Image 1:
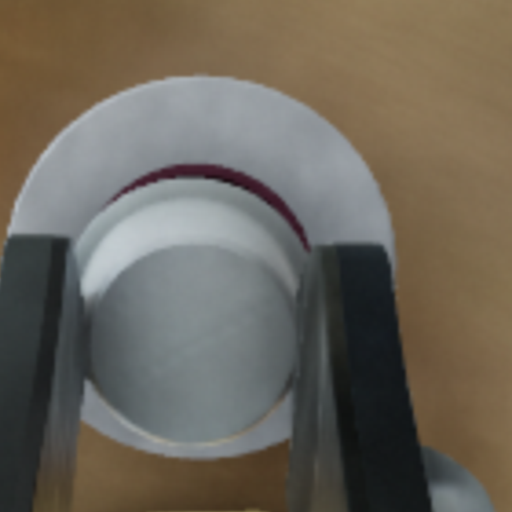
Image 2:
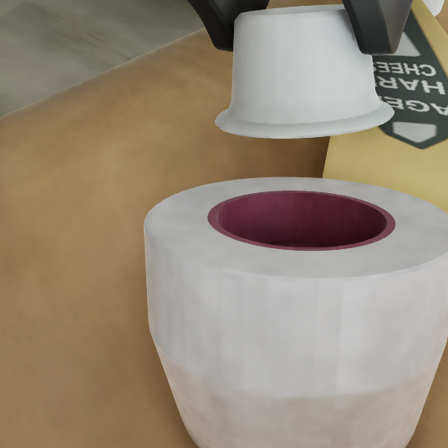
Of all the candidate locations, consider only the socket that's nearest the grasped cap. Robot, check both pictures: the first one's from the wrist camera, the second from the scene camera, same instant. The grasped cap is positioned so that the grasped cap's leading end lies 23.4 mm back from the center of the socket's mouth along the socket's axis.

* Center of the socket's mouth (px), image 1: x=195, y=284
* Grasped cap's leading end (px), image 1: x=188, y=308
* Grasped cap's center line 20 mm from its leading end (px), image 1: x=192, y=341
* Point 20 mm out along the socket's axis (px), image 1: x=191, y=313
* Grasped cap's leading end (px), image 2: x=303, y=117
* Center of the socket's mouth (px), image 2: x=300, y=216
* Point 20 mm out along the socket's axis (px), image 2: x=304, y=131
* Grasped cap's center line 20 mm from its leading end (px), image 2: x=300, y=21
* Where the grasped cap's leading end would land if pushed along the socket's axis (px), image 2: x=298, y=219
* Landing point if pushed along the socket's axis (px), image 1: x=193, y=275

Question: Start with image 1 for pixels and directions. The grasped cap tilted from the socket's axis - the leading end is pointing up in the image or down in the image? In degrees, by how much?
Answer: Down, 3.1°

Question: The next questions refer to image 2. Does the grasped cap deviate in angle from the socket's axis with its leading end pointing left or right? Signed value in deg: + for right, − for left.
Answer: 4.6

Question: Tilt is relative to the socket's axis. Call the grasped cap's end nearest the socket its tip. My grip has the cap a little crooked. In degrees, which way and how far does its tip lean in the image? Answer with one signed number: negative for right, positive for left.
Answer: -4.6°
